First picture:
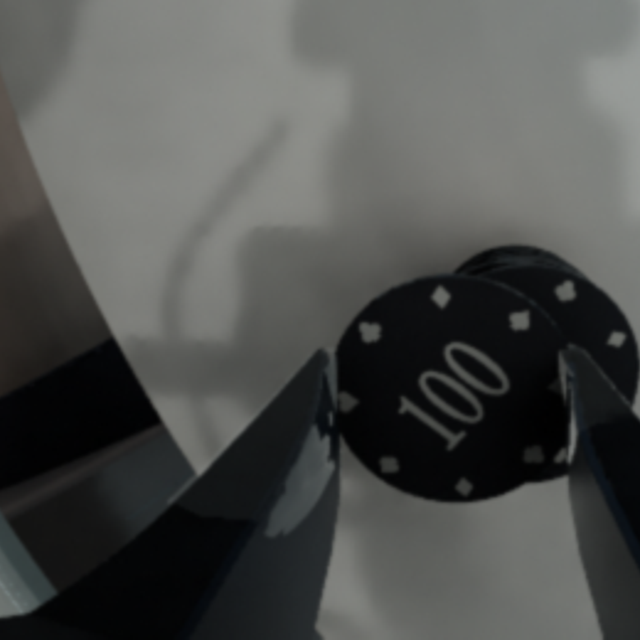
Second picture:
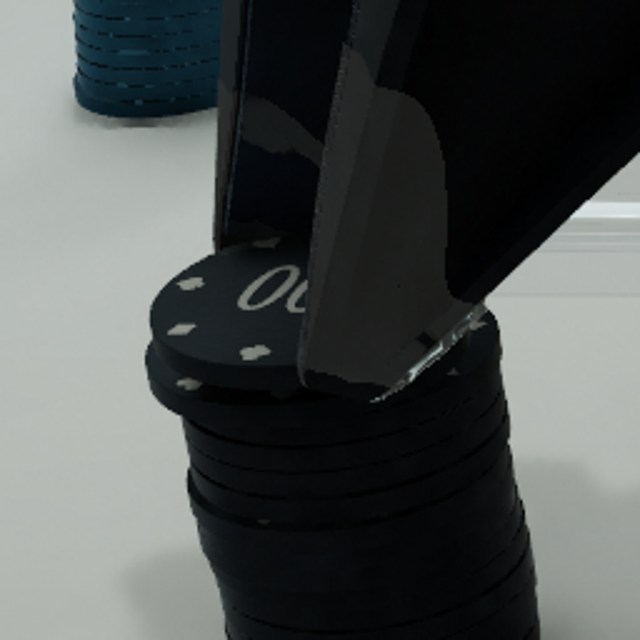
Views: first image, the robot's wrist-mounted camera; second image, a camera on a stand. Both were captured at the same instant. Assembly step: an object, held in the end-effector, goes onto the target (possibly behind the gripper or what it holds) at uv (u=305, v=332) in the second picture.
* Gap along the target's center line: 7 mm
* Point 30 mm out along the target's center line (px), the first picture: (543, 450)
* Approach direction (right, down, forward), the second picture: [0.15, 0.91, 0.38]
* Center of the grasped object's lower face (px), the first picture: (453, 390)
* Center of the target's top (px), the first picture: (527, 376)
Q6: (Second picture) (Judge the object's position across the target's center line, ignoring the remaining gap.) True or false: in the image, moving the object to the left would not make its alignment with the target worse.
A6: True
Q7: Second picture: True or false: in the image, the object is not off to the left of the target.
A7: True
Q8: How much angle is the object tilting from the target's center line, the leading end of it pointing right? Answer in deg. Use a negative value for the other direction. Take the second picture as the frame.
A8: +0.6
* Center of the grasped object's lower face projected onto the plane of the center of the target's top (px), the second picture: (329, 371)
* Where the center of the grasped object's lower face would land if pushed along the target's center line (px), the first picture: (455, 375)
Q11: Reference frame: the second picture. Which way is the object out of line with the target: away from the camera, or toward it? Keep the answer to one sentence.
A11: It is out of line toward the camera.
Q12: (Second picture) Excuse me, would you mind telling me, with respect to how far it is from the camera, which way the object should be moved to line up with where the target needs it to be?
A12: Farther from the camera
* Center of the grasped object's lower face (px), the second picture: (319, 313)
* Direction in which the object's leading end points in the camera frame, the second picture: [0.16, 0.91, 0.39]
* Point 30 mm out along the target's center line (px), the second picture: (266, 95)
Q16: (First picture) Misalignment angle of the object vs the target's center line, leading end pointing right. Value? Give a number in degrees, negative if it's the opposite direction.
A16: +0.7
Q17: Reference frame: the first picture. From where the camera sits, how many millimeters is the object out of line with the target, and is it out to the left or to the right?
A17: 12 mm, to the left
